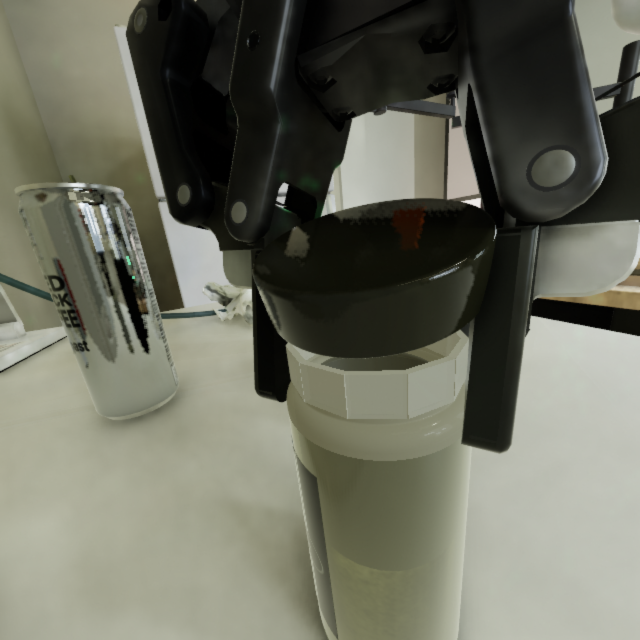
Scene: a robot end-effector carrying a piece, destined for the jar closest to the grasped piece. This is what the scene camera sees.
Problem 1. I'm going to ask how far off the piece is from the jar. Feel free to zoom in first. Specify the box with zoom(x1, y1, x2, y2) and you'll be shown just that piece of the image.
zoom(220, 170, 580, 530)
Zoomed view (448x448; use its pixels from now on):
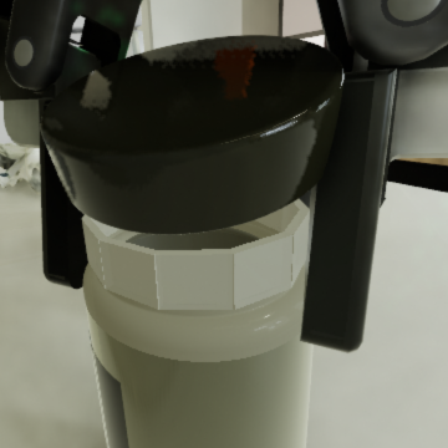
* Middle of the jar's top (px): (188, 204)
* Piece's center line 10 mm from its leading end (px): (177, 90)
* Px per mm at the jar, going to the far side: 1.9
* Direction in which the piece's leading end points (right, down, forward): [0.23, 0.80, 0.56]
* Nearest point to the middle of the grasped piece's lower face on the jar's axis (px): (185, 146)
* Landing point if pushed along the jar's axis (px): (188, 202)
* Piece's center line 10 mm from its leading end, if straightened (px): (182, 85)
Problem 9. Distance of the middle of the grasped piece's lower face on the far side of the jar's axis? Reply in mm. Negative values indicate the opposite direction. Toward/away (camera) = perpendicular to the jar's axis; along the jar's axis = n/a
0.6
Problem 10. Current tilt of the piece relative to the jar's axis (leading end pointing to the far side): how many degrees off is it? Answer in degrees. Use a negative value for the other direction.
19
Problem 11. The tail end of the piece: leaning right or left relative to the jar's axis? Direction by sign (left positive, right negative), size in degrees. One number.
5
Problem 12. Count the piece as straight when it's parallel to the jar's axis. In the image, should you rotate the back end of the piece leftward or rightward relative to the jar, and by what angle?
Rightward, 5°
